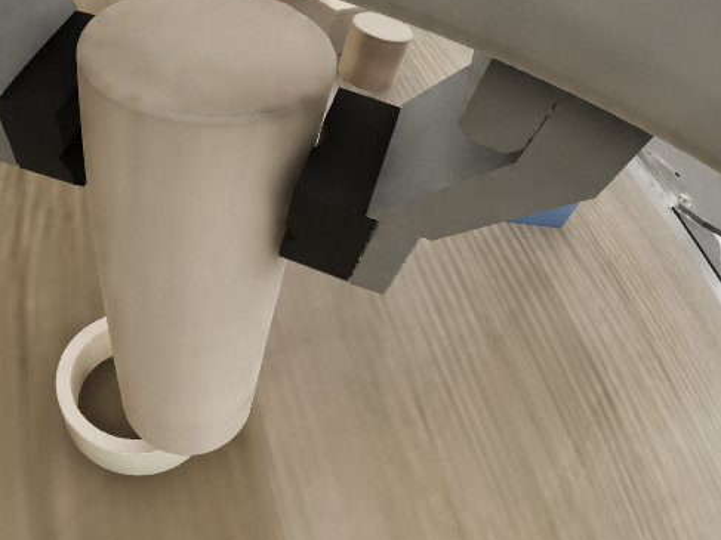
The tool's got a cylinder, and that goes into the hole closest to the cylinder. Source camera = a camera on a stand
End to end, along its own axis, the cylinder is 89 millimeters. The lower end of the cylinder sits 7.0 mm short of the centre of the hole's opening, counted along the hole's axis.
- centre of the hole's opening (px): x=136, y=377
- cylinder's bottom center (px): x=187, y=396
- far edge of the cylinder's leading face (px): x=184, y=340
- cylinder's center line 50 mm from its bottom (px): x=193, y=255
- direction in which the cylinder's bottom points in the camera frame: [-0.24, 0.56, 0.79]
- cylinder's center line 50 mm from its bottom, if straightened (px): x=198, y=249
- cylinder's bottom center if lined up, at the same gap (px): x=135, y=362
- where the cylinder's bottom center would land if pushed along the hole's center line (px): x=186, y=409
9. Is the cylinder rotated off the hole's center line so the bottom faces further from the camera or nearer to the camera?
further
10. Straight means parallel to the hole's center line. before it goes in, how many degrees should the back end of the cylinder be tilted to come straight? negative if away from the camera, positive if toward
-2°
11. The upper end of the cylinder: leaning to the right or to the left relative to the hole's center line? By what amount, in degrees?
left, 1 degree
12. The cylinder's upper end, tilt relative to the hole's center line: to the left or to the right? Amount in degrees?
left, 1 degree
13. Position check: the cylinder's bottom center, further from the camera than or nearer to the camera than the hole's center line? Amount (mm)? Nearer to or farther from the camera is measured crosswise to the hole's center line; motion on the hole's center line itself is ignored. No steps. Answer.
nearer, 9.0 mm
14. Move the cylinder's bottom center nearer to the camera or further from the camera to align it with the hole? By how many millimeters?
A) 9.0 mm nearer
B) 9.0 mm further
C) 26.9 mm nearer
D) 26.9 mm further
B
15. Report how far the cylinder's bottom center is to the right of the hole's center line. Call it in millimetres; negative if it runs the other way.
11.9
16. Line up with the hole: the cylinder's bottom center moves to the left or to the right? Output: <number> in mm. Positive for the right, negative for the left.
-11.9
